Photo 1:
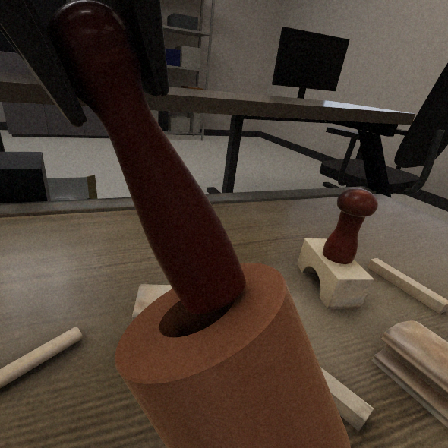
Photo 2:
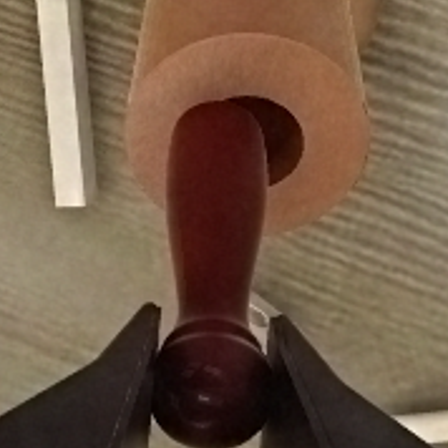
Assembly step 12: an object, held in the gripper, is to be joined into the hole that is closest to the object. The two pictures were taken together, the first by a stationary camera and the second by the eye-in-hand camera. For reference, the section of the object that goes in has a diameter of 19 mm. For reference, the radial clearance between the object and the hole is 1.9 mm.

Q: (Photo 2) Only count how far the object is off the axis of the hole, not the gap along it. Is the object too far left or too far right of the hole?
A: left
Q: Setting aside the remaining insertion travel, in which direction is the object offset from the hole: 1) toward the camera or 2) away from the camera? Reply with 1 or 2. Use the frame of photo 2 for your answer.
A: 1
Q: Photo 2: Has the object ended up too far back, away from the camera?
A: No
